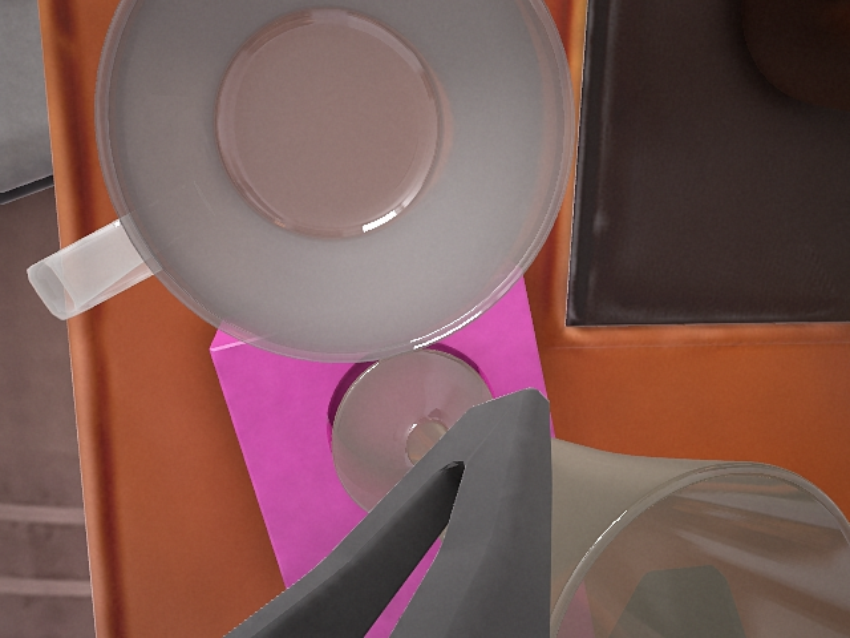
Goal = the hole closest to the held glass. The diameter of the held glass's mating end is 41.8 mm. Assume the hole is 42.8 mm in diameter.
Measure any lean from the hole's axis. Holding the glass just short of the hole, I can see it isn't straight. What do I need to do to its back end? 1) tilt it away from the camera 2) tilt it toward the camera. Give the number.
1

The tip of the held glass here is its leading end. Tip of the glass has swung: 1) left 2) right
1

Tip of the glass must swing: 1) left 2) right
2

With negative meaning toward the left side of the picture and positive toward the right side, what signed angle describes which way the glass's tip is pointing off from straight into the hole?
-15°
